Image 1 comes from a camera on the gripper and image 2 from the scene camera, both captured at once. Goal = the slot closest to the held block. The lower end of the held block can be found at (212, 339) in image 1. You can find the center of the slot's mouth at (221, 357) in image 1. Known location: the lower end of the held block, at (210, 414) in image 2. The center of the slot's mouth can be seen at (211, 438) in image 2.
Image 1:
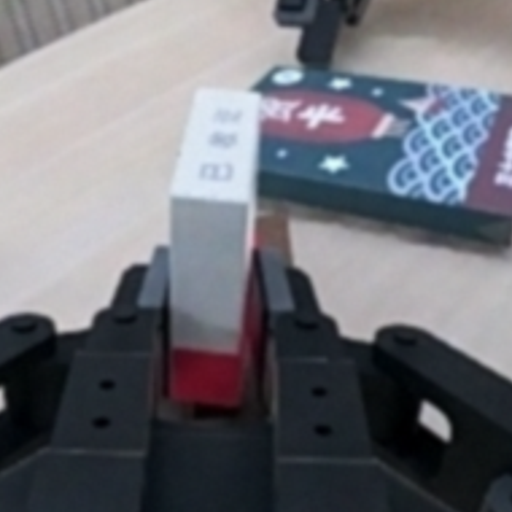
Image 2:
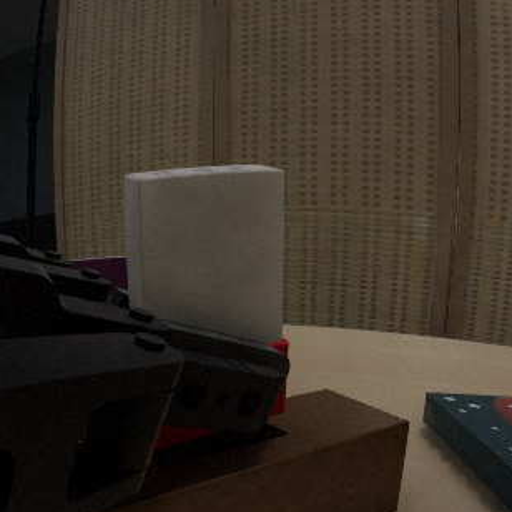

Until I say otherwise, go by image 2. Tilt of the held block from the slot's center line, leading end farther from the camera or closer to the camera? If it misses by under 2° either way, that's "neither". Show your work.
If it were straight, the held block would be seen about 70° from end-on
It's seen about 56° from end-on
Its top leans 70 - 56 = 14° closer to the camera, so its leading end points farther from the camera
Answer: Farther
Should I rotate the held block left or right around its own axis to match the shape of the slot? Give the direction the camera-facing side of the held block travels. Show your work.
Across its leading end, its midline runs from (144, 432) to (270, 397)
Matched to the slot, that would run from (148, 437) to (266, 394)
So it's rolled about 7° left
Answer: Right
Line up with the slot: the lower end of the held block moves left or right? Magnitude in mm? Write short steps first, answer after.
Leading end at (210, 414), slot at (211, 438)
Gap along the axis ≈ 6.9 mm
Pushed straight in, it lands at (211, 437)
Its miss has a component of 0.7 px left
Scale that way ≈ 3.56 px/mm
Offset = 0.7 / 3.56 = 0.2 mm
Answer: 0.2 mm right
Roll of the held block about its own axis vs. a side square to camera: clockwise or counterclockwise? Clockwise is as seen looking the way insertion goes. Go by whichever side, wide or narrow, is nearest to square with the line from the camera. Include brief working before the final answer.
Across its leading end, its midline runs from (144, 432) to (270, 397)
Square to the camera, that would run from (142, 417) to (278, 410)
So it's rolled about 22° counterclockwise
Answer: Counterclockwise
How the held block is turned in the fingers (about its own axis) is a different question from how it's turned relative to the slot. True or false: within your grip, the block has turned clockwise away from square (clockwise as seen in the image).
True
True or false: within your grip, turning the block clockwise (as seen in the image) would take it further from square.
True
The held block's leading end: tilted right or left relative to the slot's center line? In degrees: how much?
1° right
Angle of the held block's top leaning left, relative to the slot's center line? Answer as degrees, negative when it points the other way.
1
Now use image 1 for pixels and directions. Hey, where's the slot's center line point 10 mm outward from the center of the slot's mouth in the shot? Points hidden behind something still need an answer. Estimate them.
(214, 332)
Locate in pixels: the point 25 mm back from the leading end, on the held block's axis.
(215, 278)
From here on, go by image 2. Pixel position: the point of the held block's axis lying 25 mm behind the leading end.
(207, 331)
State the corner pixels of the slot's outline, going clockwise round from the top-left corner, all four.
(132, 443), (251, 414), (289, 434), (161, 469)
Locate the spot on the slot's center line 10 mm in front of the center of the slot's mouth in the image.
(210, 404)
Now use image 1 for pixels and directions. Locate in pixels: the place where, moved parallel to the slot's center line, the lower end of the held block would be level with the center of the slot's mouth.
(217, 356)
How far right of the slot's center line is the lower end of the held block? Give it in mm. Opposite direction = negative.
-0.9
